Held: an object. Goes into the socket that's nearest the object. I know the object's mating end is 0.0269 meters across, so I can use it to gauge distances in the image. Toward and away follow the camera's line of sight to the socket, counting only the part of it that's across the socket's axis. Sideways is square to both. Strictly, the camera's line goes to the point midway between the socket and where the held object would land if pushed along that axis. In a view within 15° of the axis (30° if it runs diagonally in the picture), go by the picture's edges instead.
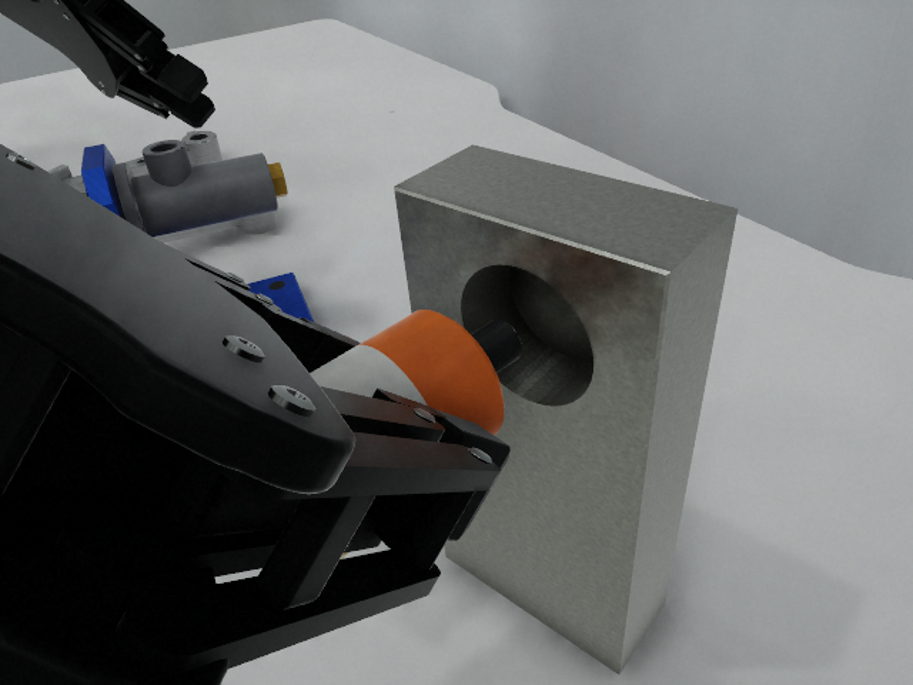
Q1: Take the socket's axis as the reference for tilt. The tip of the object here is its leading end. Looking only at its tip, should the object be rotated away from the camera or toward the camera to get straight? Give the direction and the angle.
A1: Away from the camera, 6°
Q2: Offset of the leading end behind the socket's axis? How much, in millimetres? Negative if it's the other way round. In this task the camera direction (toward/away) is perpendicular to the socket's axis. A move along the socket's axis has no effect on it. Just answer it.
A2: -1.8
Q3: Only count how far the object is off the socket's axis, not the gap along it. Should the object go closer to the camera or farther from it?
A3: Farther
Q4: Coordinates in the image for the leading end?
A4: x=507, y=338
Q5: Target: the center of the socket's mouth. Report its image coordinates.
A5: x=523, y=338
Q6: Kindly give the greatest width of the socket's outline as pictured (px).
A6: 163 px
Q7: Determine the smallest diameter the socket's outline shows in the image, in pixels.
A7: 105 px
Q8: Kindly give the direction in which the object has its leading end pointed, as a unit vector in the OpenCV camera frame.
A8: [0.74, -0.47, 0.49]
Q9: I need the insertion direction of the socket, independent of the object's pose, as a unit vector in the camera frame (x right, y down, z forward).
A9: [0.64, -0.50, 0.58]
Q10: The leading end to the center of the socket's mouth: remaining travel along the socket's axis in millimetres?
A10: 4.6 mm
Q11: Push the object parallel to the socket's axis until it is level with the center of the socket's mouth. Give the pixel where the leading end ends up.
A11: x=521, y=326
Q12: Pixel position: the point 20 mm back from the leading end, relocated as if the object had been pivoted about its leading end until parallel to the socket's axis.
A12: x=439, y=393
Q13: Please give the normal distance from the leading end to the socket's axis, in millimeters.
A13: 2.7 mm
